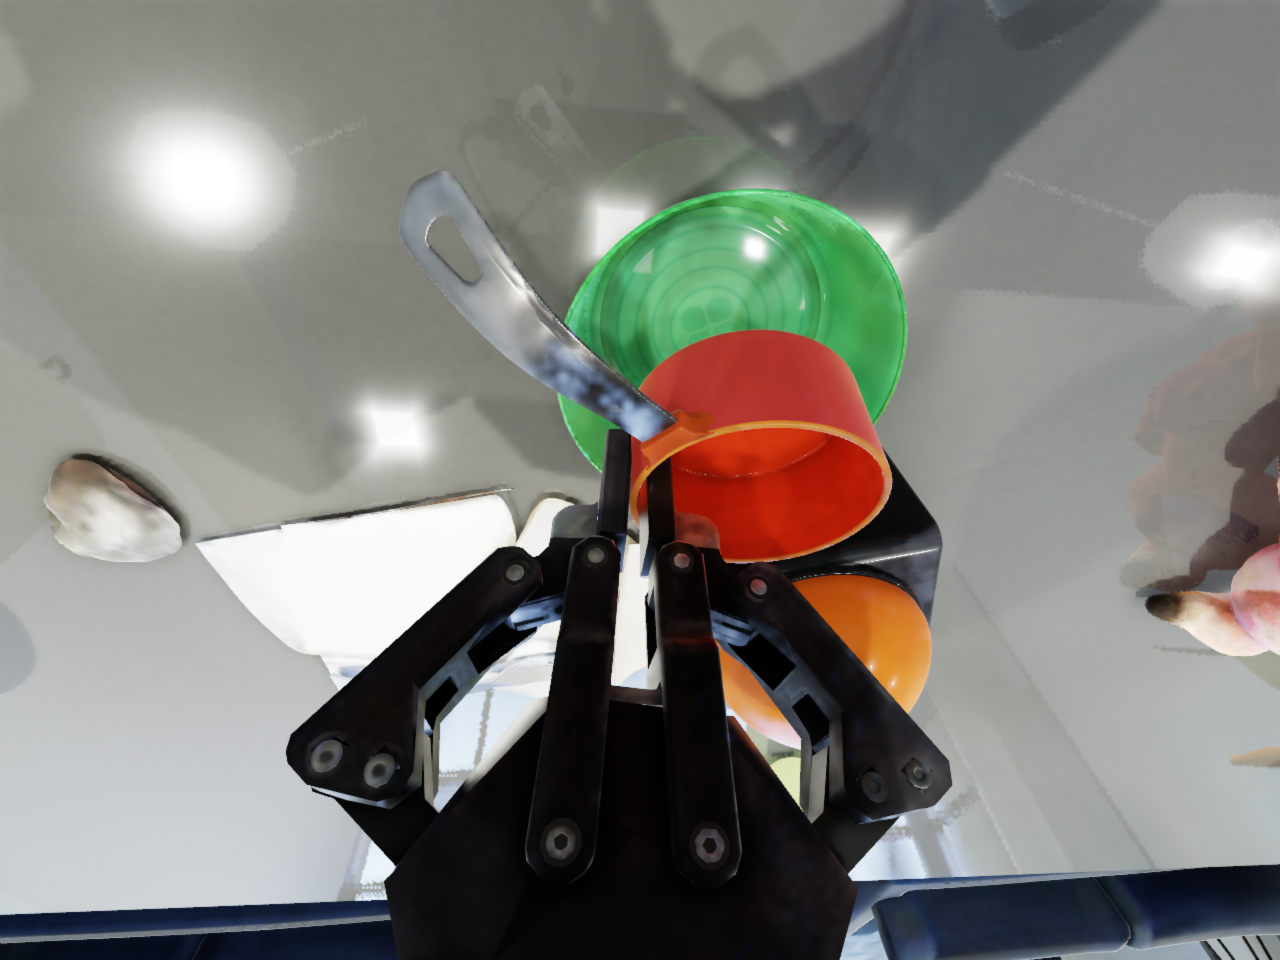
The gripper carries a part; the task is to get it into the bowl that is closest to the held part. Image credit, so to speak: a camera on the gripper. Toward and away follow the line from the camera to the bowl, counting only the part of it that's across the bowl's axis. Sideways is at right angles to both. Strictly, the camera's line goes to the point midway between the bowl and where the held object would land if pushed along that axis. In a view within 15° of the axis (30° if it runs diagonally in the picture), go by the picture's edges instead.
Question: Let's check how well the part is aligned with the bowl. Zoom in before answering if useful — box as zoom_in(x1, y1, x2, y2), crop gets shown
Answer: zoom_in(440, 80, 1010, 650)
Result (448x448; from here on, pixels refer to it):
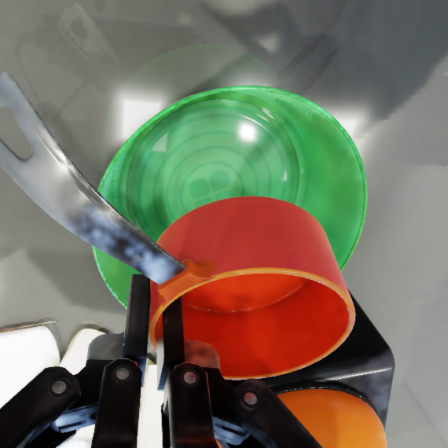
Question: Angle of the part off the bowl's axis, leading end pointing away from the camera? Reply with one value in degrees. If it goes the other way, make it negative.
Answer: -15
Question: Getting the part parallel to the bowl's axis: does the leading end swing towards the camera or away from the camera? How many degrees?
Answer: Away, 15°
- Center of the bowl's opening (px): [227, 237]
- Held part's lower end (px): [232, 258]
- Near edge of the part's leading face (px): [206, 199]
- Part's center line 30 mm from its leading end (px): [242, 319]
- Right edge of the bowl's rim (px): [364, 183]
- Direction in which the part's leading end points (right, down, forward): [-0.02, -0.83, 0.55]
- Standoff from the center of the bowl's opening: 15.4 mm
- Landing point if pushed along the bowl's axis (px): [225, 239]
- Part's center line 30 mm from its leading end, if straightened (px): [248, 302]
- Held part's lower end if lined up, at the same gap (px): [234, 255]
